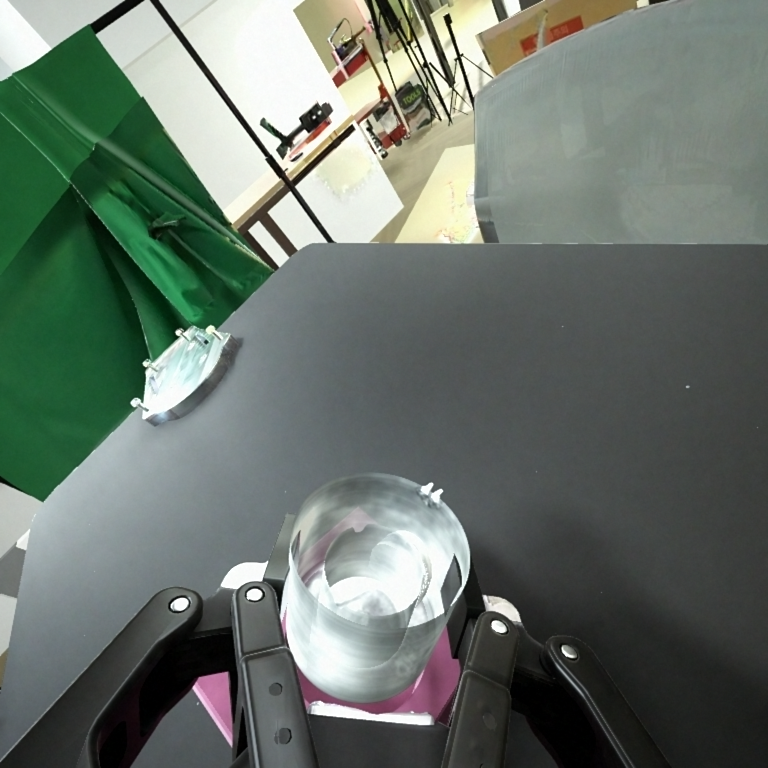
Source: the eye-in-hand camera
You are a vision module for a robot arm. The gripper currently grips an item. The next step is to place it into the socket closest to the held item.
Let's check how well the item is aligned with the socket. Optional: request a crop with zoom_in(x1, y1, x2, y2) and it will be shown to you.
zoom_in(170, 408, 530, 768)
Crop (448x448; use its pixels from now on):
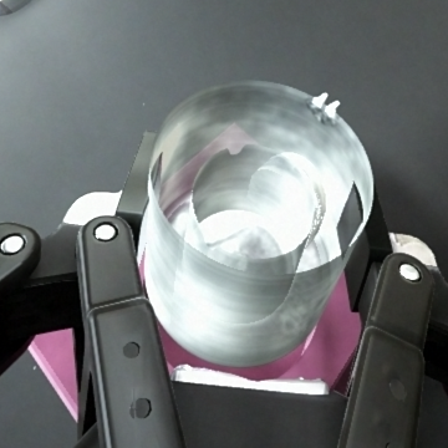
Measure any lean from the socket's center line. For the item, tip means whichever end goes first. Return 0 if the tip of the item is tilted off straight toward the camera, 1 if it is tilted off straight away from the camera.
0
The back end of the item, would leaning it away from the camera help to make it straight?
No
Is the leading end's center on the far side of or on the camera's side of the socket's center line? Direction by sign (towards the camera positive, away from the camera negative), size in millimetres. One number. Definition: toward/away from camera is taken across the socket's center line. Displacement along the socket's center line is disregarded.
-0.1
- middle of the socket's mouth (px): (234, 279)
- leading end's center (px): (238, 261)
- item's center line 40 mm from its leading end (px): (258, 182)
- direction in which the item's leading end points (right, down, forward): [-0.16, 0.84, 0.52]
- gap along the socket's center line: 13.7 mm
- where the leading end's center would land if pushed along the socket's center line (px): (234, 279)
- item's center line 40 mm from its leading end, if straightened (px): (254, 199)
